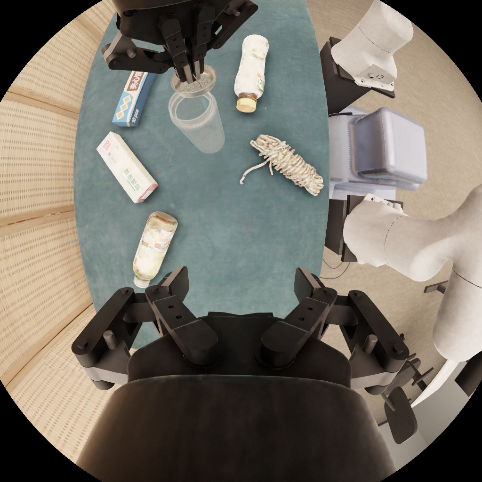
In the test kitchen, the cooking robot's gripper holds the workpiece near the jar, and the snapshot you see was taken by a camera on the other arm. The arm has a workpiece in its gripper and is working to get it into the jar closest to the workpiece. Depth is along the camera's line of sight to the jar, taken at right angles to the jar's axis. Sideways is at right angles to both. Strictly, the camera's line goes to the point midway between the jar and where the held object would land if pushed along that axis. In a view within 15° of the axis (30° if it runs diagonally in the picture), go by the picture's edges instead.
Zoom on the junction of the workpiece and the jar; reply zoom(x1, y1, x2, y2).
zoom(150, 50, 270, 170)
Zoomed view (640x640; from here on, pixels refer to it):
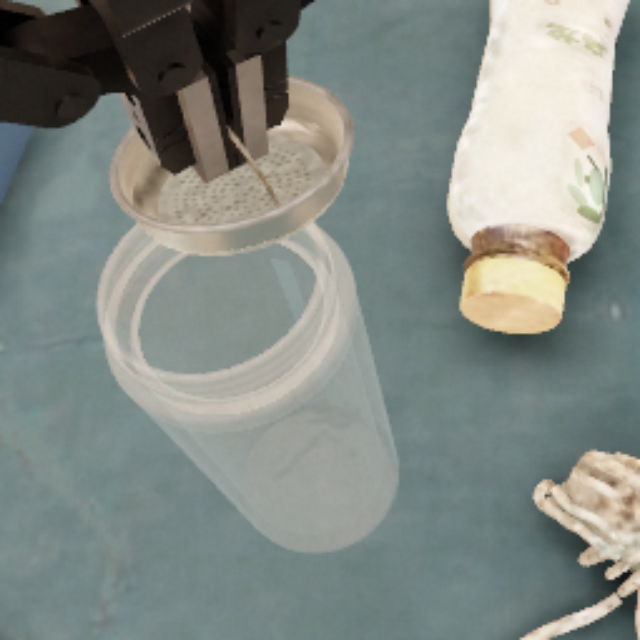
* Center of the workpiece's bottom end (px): (241, 190)
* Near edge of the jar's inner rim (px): (247, 360)
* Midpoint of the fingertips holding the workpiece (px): (212, 125)
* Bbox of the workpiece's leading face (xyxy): [146, 128, 339, 259]
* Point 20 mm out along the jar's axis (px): (187, 242)
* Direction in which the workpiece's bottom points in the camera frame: [-0.02, -0.05, 1.00]
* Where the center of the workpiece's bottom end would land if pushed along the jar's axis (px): (264, 243)
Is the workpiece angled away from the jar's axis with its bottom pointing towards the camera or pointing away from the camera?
Towards
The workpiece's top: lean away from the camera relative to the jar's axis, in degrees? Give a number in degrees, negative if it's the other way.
10
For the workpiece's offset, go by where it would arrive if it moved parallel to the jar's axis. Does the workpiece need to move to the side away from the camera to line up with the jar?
No
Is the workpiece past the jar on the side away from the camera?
Yes
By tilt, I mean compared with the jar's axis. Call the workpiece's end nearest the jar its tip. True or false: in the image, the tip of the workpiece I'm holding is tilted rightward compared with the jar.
False
